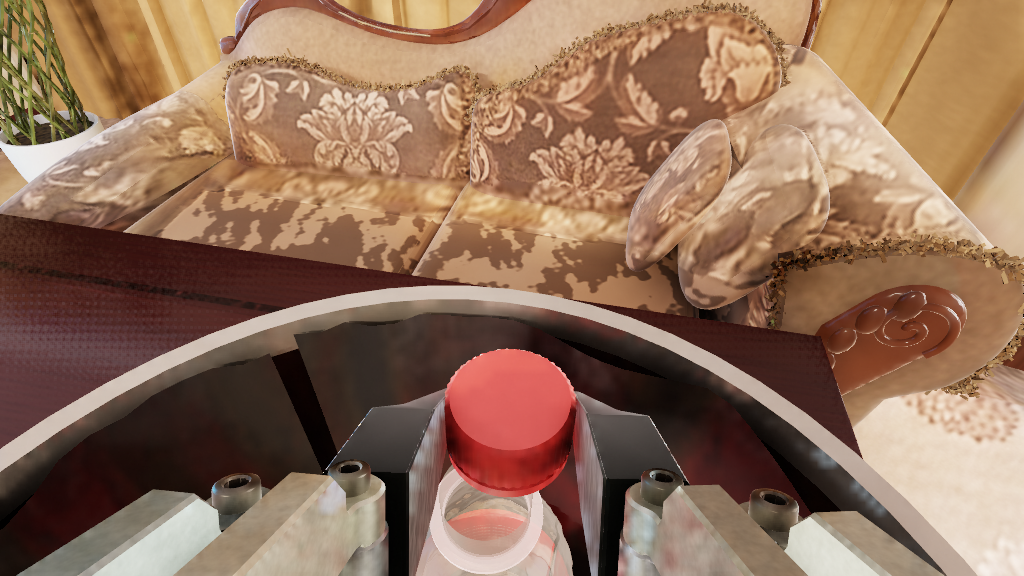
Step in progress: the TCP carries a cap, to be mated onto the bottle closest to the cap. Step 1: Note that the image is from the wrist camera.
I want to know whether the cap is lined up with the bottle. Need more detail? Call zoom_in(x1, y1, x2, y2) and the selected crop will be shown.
zoom_in(310, 266, 620, 576)
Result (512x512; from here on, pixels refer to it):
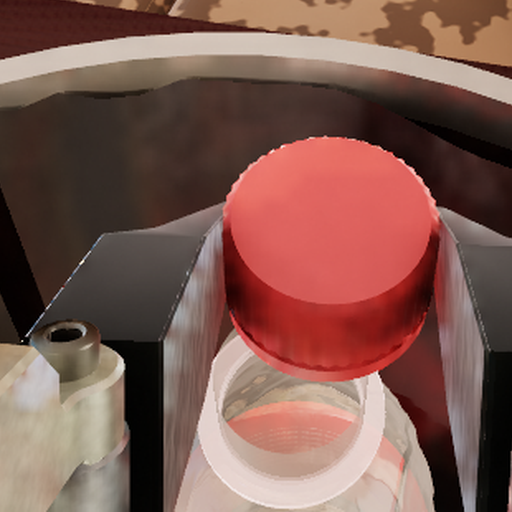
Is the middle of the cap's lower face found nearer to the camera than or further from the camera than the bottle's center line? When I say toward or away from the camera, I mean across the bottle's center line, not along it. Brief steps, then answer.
Bottom at (328, 283), bottle at (291, 403)
Gap along the axis ≈ 31.8 mm
Pushed straight on, it lands at (324, 382)
Its miss has a component of 20.7 px further from the camera
Scale that way ≈ 5.67 px/mm
Offset = 20.7 / 5.67 = 3.7 mm
Answer: further
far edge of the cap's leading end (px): (327, 200)
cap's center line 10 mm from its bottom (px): (329, 245)
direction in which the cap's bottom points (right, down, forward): [-0.03, 0.74, 0.67]
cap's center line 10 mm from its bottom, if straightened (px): (329, 244)
